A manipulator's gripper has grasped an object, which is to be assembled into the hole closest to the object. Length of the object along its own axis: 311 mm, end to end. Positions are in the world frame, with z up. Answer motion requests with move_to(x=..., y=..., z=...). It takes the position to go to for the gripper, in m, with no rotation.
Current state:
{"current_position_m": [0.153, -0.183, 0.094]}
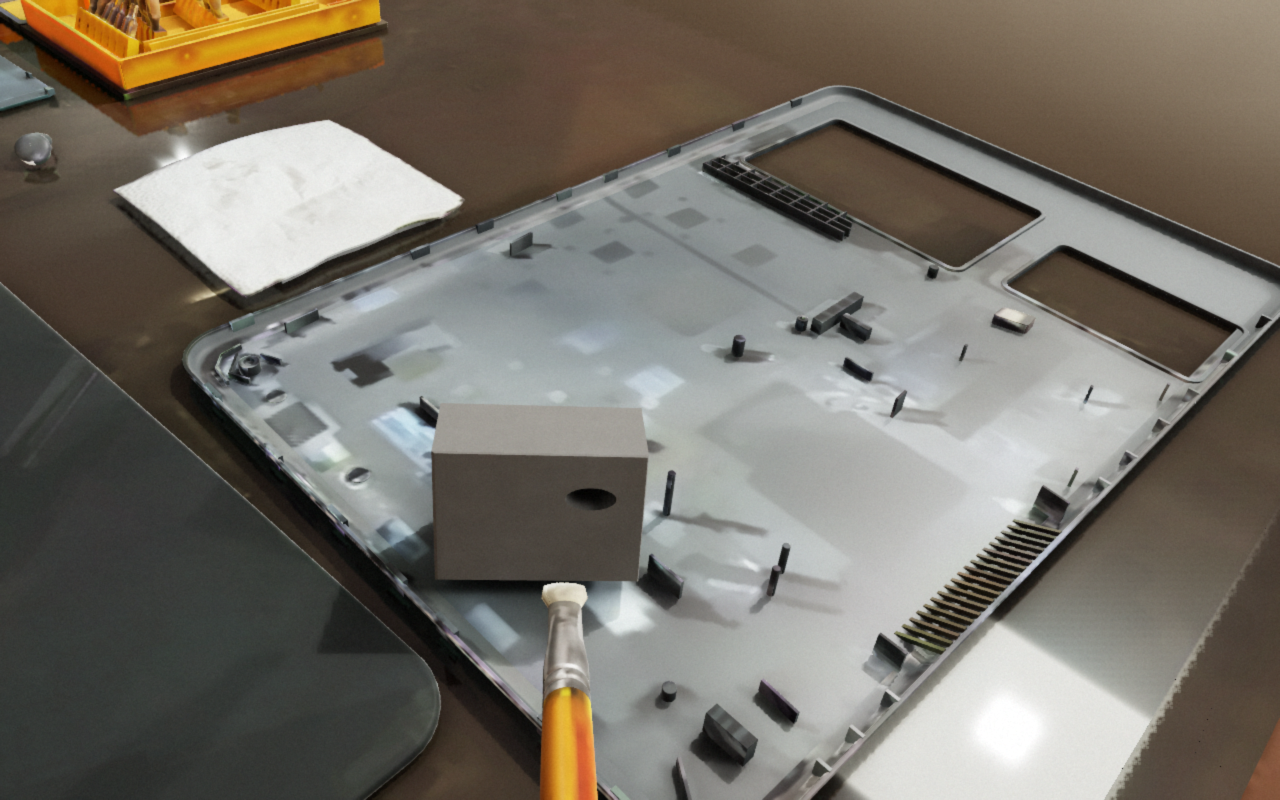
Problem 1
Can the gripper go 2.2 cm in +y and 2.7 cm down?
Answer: move_to(x=0.153, y=-0.161, z=0.067)
